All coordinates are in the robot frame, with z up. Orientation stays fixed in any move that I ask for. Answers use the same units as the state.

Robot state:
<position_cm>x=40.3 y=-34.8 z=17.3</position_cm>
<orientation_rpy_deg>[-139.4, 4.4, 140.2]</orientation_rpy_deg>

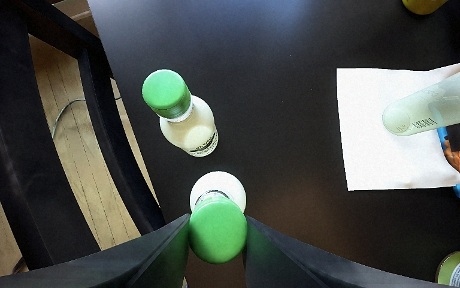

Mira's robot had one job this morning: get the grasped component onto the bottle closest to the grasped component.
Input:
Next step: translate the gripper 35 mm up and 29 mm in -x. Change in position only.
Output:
x=-2.9 y=0.0 z=3.5
